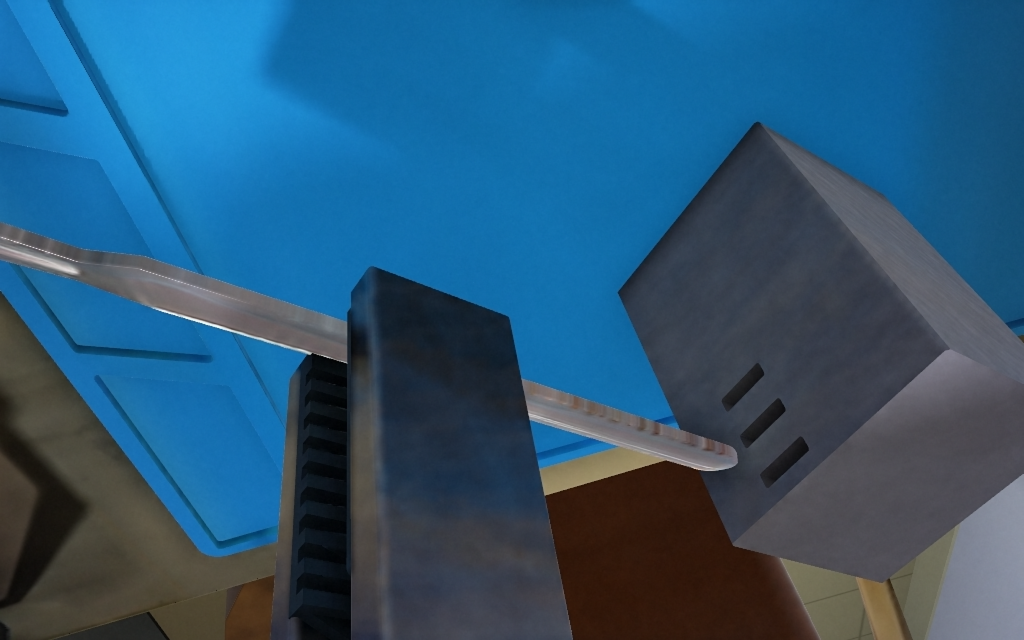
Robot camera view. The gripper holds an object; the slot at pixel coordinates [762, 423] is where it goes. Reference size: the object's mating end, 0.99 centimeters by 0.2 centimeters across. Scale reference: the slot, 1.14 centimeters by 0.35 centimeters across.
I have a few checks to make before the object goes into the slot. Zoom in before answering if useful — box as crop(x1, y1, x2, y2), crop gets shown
crop(550, 370, 810, 630)
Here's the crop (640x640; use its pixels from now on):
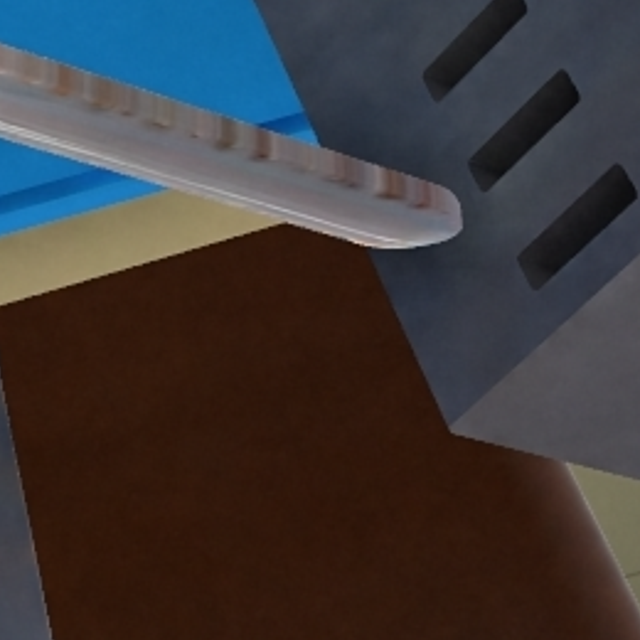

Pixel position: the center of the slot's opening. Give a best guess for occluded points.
(522, 131)

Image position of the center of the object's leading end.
(441, 230)

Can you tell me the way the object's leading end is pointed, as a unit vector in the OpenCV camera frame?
[0.82, 0.30, 0.48]

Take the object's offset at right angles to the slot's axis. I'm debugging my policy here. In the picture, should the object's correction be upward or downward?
Upward

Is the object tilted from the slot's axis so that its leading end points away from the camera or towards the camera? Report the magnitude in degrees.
1° away

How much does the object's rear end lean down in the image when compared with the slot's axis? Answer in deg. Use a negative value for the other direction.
0

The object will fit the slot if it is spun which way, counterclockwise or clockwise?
counterclockwise

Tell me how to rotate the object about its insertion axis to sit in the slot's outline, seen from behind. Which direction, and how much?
Counterclockwise, 25 degrees

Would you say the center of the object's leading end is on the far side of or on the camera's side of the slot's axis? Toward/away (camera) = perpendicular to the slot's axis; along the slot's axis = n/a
far side

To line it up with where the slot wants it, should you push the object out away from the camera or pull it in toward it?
Pull in
